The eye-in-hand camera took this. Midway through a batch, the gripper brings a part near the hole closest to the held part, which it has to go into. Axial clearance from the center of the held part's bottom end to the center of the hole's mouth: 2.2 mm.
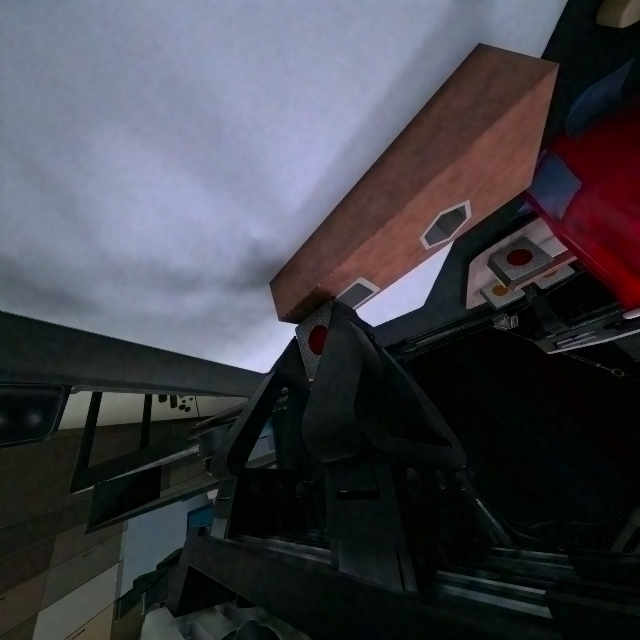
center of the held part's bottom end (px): x=320, y=316
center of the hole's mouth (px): x=344, y=304
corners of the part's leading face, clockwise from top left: x=293, y=328, x=330, y=298, x=348, y=304, x=312, y=330
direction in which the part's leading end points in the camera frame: [-0.33, -0.84, 0.42]
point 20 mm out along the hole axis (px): x=355, y=328
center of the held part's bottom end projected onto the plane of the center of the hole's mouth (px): x=319, y=313
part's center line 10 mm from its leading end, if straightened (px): x=325, y=328

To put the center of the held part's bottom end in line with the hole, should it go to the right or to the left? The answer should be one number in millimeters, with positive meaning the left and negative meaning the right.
-18.8

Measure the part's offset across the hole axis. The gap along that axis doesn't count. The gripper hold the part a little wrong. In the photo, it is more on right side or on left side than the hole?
Left side

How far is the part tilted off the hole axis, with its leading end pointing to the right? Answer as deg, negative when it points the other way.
0

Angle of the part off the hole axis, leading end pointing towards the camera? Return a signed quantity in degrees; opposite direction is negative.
2

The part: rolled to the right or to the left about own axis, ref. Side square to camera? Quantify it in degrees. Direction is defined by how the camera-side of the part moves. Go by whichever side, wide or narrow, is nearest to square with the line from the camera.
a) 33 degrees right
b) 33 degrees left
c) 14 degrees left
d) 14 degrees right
b

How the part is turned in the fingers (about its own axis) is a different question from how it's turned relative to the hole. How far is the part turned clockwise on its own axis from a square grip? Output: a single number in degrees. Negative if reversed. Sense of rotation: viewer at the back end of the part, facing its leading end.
3
